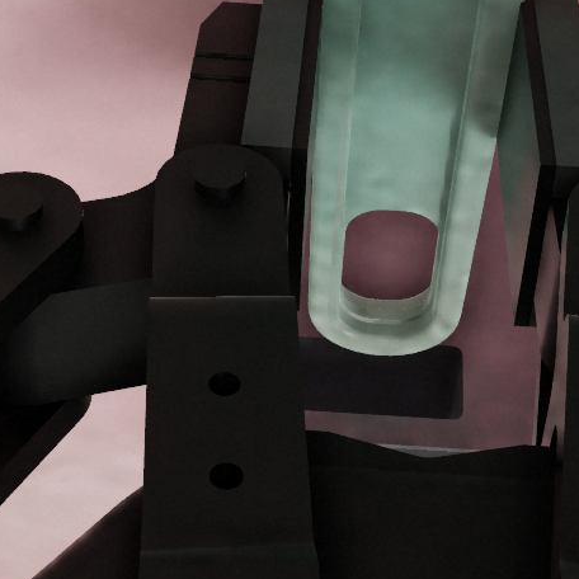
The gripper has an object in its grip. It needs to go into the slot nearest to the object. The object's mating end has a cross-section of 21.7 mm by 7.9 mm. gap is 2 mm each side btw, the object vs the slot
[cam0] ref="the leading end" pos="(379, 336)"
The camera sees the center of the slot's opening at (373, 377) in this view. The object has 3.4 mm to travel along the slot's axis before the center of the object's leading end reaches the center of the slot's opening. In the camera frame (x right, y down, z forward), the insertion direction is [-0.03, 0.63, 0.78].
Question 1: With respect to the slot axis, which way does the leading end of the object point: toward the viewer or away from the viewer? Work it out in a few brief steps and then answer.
If it were straight, the object would be seen about 31° from end-on
It's seen about 37° from end-on
Its tail end leans 37 - 31 = 6° away from the viewer, so its leading end points toward the viewer
Answer: toward

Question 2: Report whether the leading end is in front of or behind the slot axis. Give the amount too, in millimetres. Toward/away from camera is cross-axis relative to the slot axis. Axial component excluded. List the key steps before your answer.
Leading end at (379, 336), slot at (373, 377)
Gap along the axis ≈ 3.4 mm
Pushed straight in, it lands at (378, 348)
Its miss has a component of 28.8 px away from the viewer
Scale that way ≈ 6.1 px/mm
Offset = 28.8 / 6.1 = 4.7 mm
Answer: 4.7 mm behind

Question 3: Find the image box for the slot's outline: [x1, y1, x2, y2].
[281, 335, 463, 420]

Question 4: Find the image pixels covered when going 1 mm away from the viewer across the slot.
6.2

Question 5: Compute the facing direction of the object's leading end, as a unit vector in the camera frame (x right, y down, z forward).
[-0.04, 0.72, 0.70]

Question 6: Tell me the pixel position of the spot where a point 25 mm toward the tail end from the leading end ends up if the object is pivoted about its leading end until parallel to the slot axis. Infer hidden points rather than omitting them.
(392, 240)
